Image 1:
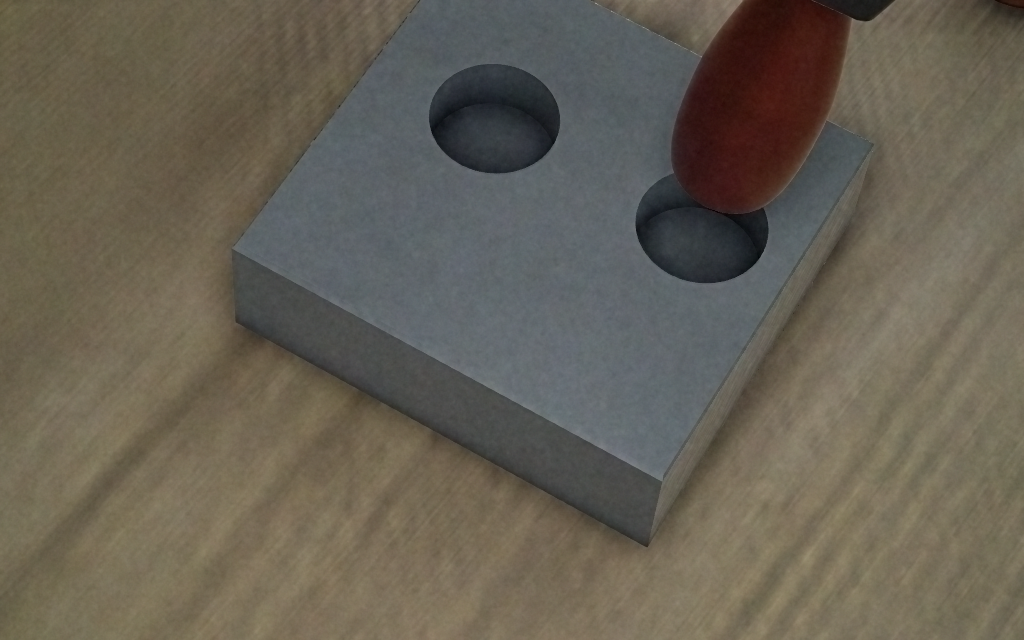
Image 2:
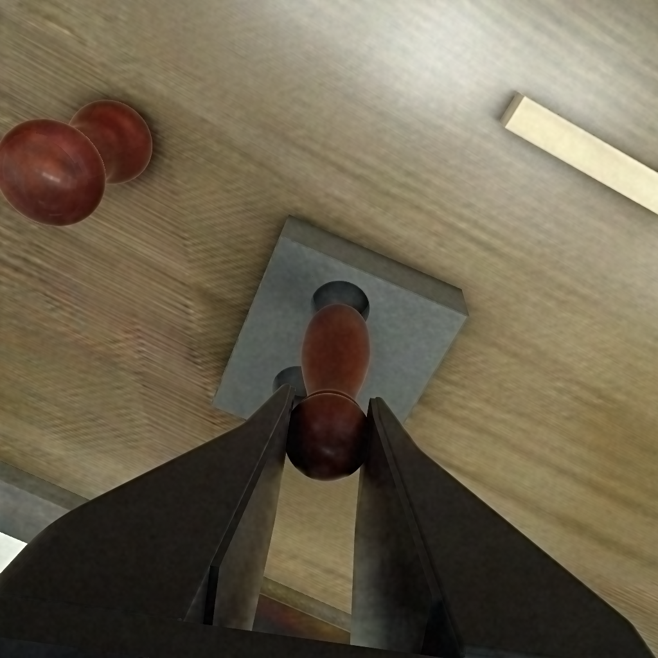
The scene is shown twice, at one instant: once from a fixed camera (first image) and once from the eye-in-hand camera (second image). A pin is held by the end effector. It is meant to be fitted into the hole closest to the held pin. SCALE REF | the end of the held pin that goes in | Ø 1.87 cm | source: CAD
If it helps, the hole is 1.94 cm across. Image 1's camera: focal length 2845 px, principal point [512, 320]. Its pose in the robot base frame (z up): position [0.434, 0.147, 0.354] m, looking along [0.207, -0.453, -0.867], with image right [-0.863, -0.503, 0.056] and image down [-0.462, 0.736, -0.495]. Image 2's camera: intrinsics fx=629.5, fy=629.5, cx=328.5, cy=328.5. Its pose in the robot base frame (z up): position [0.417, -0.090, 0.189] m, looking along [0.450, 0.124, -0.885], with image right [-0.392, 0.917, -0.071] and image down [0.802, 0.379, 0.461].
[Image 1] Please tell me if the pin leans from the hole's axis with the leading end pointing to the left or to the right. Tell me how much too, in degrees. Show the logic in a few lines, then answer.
Leading end at [726, 164]
30 mm back along its center line: [783, 49]
If it were straight, that would be at [754, 40]
The difference has a component of 29.8 px to the right
At about 7.66 px/mm, that's 29.8 / 7.66 = 3.9 mm
Its rear end leans asin(3.9 / 30) = 7° that way, so its leading end points to the left
Answer: 7° left
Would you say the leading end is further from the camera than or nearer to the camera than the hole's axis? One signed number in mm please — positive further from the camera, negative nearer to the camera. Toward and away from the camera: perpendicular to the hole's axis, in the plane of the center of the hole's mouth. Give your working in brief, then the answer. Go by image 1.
Image 1: leading end at [726, 164], hole at [702, 225]
Image 2: leading end at [338, 328], hole at [339, 308]
Let g be the gap along the axis, d the offset away from image 1's camera, and s the offset to the right in image 1
s ≈ 1.6 mm
In image 1 it looks 9.0 mm out along the axis: 0.54 g + 0.84 d = 9.0
In image 2 it looks 0.4 mm across the axis (right is positive): -1.0 d - 0.01 s = 0.4
Solving: g = 17.3 mm, d = -0.4 mm
Answer: -0.4
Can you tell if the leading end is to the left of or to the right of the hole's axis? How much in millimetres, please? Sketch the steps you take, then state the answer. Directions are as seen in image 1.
Leading end at [726, 164], hole at [702, 225]
Gap along the axis ≈ 17.5 mm
Pushed straight in, it lands at [712, 230]
Its miss has a component of 10.9 px to the right
Scale that way ≈ 6.89 px/mm
Offset = 10.9 / 6.89 = 1.6 mm
Answer: 1.6 mm right
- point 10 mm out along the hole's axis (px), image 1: [710, 188]
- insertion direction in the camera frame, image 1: [-0.06, 0.50, 0.87]
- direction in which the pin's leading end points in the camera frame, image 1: [-0.18, 0.46, 0.87]
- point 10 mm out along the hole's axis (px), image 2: [337, 322]
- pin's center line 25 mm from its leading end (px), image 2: [334, 361]
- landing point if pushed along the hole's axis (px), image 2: [341, 304]
